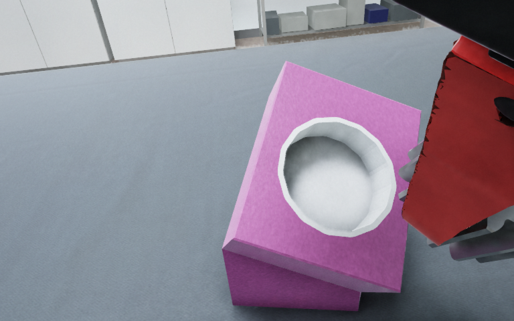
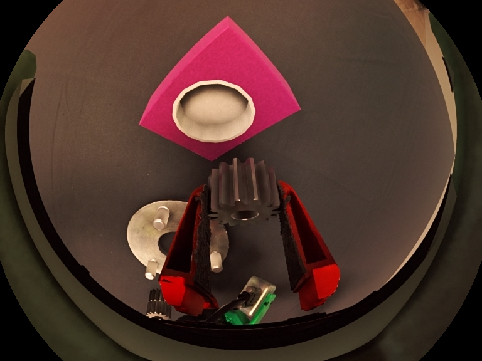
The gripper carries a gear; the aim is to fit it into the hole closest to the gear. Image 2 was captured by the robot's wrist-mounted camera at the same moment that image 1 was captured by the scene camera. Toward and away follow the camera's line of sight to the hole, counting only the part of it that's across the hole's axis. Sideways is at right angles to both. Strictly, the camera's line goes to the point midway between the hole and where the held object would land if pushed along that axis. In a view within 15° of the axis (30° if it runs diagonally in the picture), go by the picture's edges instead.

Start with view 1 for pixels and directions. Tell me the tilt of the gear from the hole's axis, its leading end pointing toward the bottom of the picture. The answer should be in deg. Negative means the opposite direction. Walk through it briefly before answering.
Leading end at (457, 196)
10 mm back along its center line: (479, 187)
If it were straight, that would be at (481, 188)
The difference has a component of 2.2 px toward the top of the picture
At about 3.49 px/mm, that's 2.2 / 3.49 = 0.6 mm
Its tail end leans asin(0.6 / 10) = 3° that way, so its leading end points toward the bottom of the picture
=> 3
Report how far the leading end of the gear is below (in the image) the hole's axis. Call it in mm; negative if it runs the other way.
25.8
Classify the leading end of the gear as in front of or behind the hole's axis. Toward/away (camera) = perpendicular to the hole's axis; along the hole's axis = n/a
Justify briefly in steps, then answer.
View 1: leading end at (457, 196), hole at (338, 173)
View 2: leading end at (241, 177), hole at (213, 115)
Let g be the gap along the axis, d the offset away from view 1's camera, and s the offset downward in view 1
s ≈ 25.8 mm
In view 1 it looks 26.1 mm out along the axis: 0.5 g + 0.85 d - 0.15 s = 26.1
In view 2 it looks 38.0 mm out along the axis: 0.65 g - 0.01 d + 0.76 s = 38.0
Solving: g = 28.6 mm, d = 18.4 mm
=> Behind
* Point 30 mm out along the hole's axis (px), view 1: (376, 146)
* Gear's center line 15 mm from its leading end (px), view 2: (243, 199)
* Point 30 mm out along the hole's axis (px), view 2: (212, 155)
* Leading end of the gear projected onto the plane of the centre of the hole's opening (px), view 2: (238, 143)
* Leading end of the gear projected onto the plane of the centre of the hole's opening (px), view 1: (407, 213)
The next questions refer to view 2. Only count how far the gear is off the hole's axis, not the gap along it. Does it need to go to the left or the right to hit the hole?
left
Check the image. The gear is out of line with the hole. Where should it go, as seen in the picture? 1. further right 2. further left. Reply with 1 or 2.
2
